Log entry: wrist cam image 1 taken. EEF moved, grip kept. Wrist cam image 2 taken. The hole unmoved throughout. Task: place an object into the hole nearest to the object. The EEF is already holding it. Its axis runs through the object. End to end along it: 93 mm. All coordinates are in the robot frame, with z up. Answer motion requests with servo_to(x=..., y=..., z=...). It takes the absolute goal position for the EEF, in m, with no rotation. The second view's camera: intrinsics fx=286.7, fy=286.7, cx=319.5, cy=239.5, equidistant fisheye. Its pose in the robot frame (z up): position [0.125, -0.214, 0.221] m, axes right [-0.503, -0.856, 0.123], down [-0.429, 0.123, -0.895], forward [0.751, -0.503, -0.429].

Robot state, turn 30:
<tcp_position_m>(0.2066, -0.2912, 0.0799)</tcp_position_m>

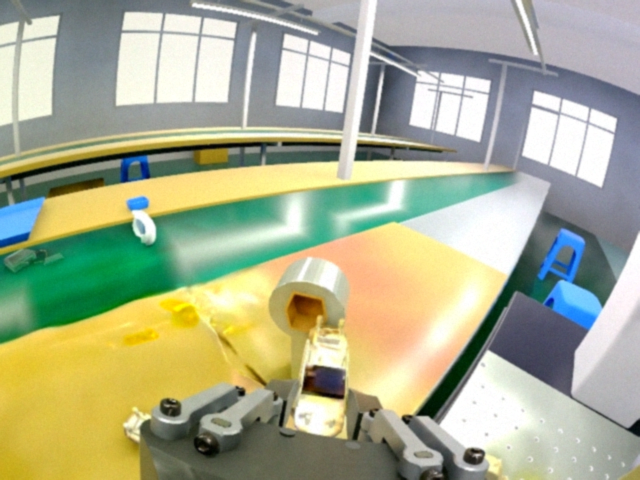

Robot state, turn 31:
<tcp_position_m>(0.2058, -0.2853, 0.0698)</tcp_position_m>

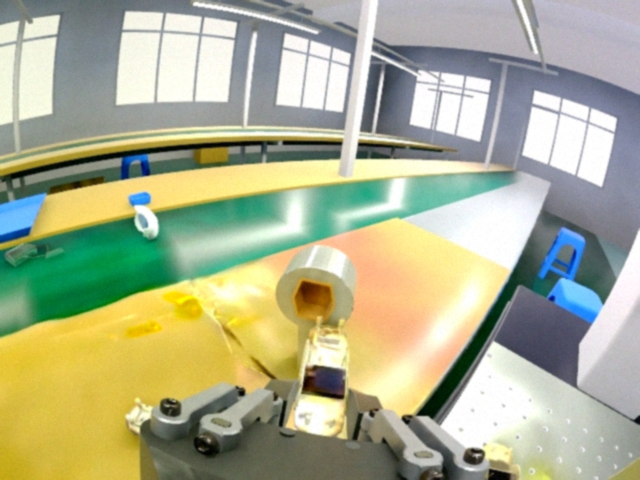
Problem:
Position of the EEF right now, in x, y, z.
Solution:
(0.2058, -0.2853, 0.0698)
